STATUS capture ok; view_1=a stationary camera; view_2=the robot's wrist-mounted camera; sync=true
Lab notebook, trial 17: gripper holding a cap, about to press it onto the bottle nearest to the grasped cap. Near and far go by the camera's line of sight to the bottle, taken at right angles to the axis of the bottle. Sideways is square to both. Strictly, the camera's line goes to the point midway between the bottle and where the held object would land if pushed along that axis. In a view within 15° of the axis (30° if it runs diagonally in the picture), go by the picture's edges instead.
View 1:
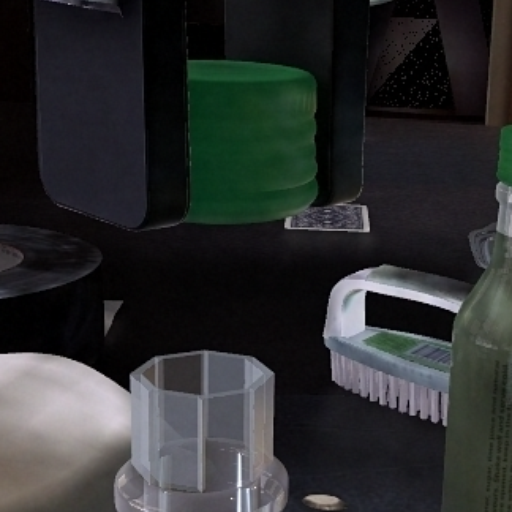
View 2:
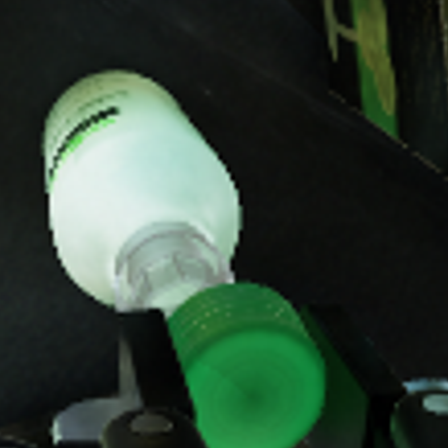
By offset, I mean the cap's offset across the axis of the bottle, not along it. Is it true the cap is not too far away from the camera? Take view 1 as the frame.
Yes
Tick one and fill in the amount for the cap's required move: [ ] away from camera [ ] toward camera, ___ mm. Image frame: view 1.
Away from camera, 7 mm
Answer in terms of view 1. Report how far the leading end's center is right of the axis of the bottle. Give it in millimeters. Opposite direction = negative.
2
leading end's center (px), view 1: (221, 204)
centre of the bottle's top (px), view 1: (202, 373)
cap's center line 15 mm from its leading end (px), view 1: (220, 92)
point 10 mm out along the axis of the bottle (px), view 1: (202, 307)
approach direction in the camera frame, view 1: [-0.07, 0.95, 0.30]
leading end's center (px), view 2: (228, 348)
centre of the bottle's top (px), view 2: (187, 324)
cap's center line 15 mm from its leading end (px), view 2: (247, 389)
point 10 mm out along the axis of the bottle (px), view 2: (195, 346)
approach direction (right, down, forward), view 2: [-0.03, -0.32, 0.95]
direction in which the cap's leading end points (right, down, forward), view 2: [-0.04, -0.33, 0.94]
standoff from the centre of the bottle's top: 27 mm
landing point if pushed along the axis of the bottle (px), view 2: (202, 290)
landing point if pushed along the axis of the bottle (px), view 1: (220, 391)
